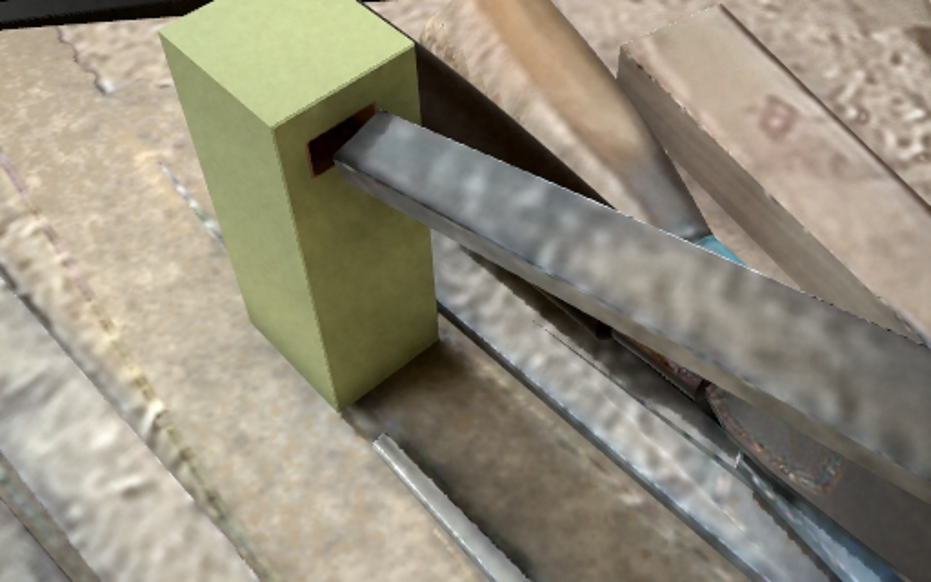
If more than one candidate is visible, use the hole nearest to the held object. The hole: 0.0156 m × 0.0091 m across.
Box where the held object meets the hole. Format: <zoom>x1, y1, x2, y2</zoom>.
<zoom>250, 0, 570, 320</zoom>
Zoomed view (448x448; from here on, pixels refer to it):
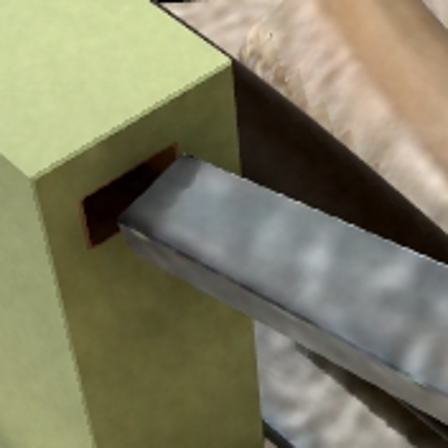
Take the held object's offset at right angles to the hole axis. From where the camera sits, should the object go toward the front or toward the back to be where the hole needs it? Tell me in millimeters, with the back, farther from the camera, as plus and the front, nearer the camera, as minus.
-1.0 mm
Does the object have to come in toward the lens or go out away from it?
in
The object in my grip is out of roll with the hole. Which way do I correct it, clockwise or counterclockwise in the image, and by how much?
Clockwise, by 12°.
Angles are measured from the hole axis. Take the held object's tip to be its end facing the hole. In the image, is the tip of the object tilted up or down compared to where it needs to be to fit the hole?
down
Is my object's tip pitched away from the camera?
No.
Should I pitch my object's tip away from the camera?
Yes.
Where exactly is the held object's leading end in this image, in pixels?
(152, 200)
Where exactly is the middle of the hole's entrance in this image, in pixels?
(132, 196)
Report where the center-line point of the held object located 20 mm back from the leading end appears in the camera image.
(270, 257)
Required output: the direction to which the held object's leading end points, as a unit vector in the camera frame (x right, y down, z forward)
[-0.81, -0.43, 0.41]
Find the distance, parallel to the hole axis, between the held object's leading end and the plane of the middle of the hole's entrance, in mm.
2.3 mm
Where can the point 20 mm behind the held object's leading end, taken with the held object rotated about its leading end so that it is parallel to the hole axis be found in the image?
(249, 278)
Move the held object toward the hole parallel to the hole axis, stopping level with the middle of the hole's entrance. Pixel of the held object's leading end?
(142, 192)
